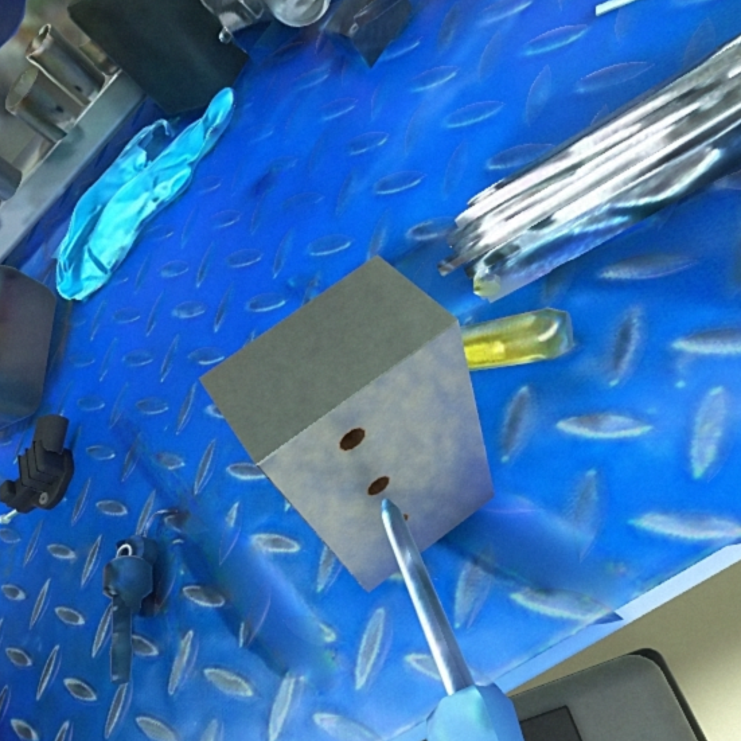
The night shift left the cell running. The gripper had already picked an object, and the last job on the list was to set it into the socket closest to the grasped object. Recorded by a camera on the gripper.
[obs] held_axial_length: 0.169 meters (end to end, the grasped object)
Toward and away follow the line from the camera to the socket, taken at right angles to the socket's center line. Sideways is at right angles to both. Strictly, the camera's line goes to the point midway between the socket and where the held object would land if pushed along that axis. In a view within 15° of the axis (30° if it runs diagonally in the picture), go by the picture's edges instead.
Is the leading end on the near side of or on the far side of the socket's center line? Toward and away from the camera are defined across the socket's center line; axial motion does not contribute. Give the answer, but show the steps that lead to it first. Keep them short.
Leading end at [385, 501], socket at [378, 486]
Gap along the axis ≈ 1.2 mm
Pushed straight in, it lands at [383, 498]
Its miss has a component of 13.1 px to the far side
Scale that way ≈ 1.83 px/mm
Offset = 13.1 / 1.83 = 7.2 mm
Answer: Far side

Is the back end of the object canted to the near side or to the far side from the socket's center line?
Near side

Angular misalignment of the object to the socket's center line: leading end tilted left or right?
Right
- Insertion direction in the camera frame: [-0.53, -0.64, 0.55]
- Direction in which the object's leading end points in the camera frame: [-0.22, -0.52, 0.82]
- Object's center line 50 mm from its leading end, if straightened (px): [496, 637]
